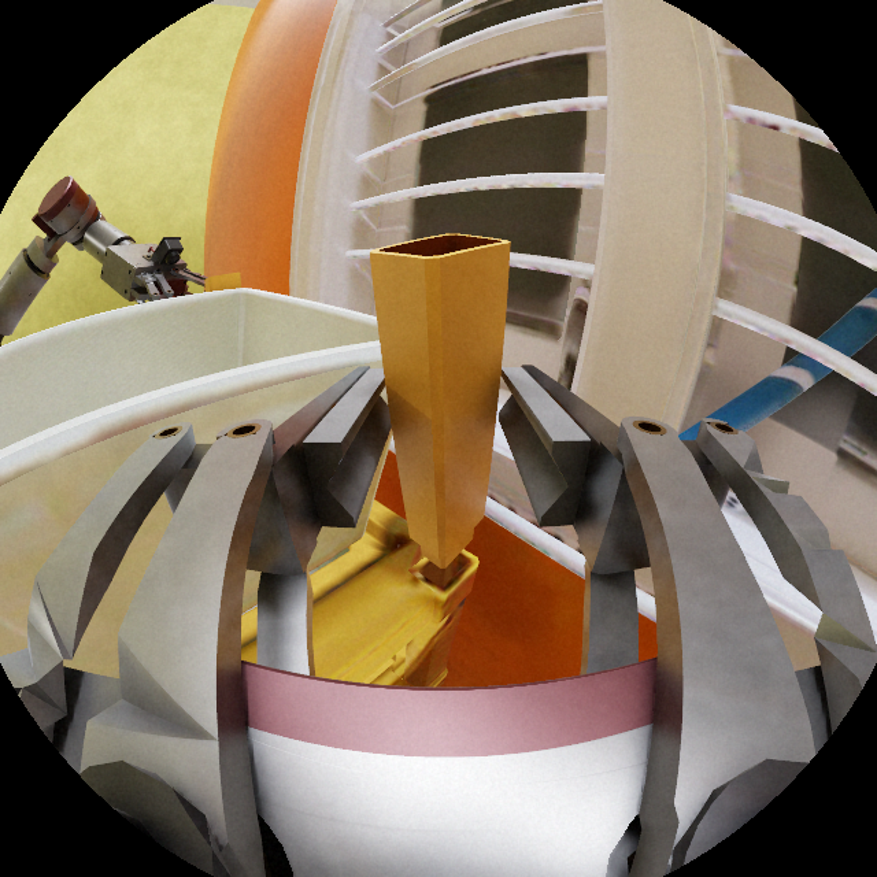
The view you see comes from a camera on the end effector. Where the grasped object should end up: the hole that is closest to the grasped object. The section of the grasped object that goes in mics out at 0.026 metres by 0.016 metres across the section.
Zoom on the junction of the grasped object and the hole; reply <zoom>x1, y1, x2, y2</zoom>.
<zoom>270, 350, 530, 610</zoom>
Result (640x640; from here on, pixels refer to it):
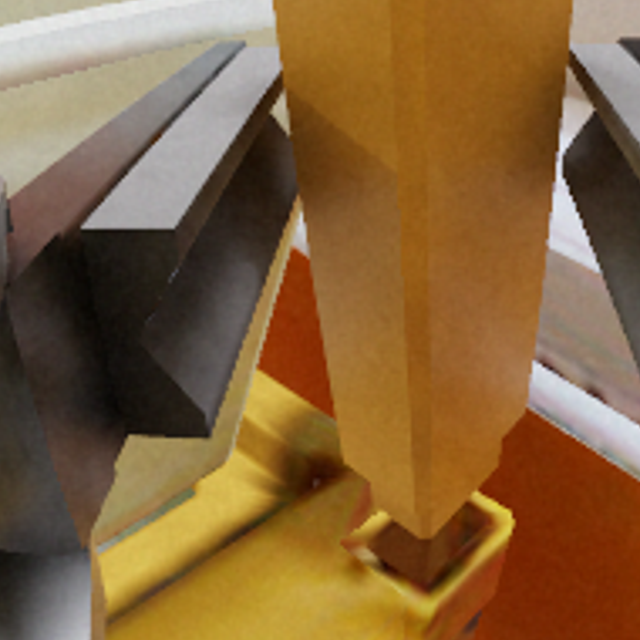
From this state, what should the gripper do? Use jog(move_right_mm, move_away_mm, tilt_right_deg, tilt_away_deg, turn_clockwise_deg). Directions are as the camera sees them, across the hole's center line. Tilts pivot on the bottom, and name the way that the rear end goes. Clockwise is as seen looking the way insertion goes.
jog(0.0, -0.4, 5, 17, -1)
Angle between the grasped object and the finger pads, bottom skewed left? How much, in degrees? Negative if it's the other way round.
0
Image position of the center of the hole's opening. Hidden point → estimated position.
[428, 531]
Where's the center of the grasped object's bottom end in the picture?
[436, 479]
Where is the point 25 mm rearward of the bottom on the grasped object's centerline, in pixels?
[436, 414]
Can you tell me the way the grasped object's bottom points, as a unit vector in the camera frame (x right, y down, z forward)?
[0.02, 0.74, 0.67]
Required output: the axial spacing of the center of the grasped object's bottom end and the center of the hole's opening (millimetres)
16.3
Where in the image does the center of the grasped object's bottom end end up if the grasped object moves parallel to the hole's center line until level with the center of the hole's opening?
[428, 530]
